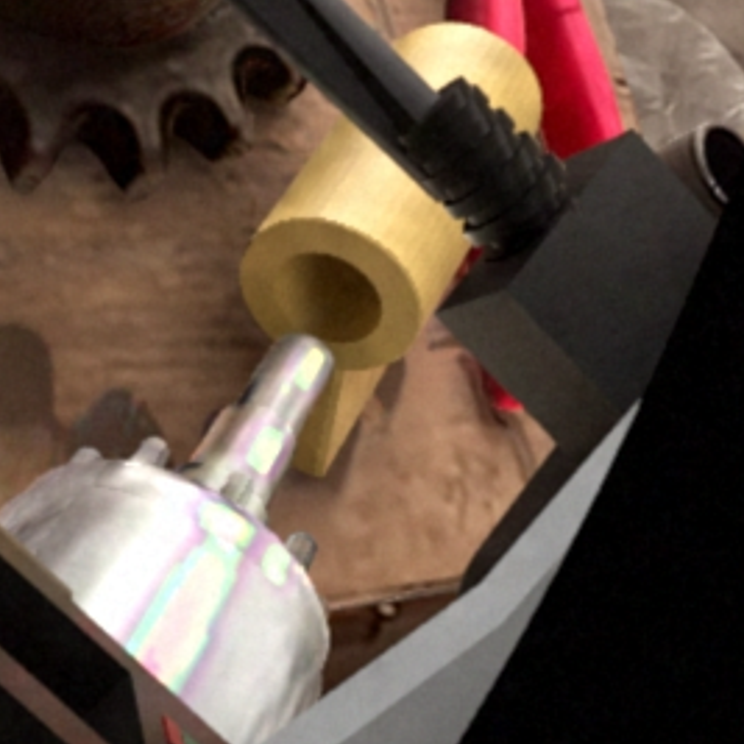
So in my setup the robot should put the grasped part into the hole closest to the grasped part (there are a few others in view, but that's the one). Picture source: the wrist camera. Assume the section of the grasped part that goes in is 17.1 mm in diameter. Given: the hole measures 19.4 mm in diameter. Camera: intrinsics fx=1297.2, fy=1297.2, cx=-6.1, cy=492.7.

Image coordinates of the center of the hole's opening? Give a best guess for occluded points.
(326, 298)

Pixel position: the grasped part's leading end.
(304, 356)

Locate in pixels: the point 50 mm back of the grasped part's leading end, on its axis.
(183, 557)

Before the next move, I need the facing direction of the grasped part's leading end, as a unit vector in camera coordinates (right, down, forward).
[0.50, -0.67, 0.55]

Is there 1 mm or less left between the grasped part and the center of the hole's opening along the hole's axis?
No

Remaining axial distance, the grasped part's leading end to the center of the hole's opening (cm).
0.57 cm

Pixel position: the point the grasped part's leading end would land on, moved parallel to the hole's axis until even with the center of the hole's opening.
(317, 335)

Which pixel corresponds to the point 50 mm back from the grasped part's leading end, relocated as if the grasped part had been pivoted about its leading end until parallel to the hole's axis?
(172, 562)

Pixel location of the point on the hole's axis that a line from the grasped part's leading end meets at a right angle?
(313, 319)

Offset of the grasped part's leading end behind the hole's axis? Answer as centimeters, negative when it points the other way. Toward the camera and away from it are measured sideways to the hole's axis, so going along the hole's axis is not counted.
0.88

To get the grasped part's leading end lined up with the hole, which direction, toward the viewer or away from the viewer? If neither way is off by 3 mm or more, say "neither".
Toward

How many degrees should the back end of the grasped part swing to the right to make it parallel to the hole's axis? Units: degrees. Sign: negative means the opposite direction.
-1.1

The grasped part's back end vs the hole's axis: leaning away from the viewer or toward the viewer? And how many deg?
Toward, 3.3 degrees

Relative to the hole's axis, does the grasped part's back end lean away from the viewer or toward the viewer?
Toward
